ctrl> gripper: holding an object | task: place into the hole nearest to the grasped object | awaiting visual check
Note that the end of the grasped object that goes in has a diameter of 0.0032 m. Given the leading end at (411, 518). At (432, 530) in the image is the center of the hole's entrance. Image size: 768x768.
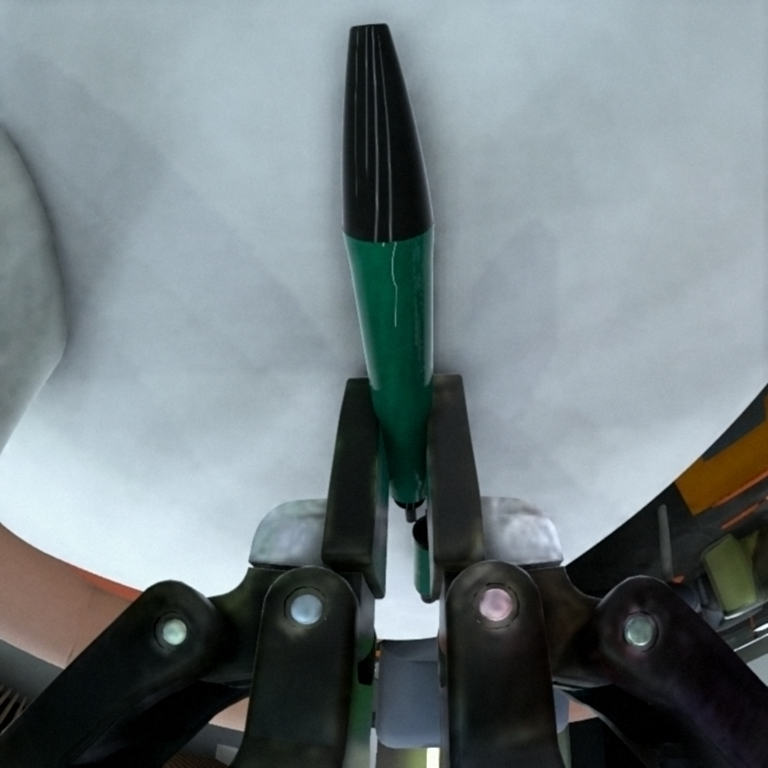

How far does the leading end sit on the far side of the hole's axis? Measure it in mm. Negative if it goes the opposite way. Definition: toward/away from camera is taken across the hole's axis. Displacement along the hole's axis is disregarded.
3
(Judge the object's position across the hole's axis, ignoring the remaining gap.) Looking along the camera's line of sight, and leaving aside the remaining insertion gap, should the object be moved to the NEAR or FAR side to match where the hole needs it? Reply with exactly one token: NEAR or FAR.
NEAR
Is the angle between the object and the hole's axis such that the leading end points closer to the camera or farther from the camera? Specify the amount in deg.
farther, 9.7°
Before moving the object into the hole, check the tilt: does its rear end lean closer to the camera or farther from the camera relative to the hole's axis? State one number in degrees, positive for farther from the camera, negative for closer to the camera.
-9.7
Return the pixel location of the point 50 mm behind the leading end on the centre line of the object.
(403, 412)
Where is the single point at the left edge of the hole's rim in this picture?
(416, 530)
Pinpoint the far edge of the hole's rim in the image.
(431, 517)
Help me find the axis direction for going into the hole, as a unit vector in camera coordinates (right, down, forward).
[0.08, 0.77, 0.63]
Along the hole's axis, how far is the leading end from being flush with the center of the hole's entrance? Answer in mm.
3 mm
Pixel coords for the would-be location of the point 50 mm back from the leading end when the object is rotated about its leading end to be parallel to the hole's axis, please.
(403, 379)
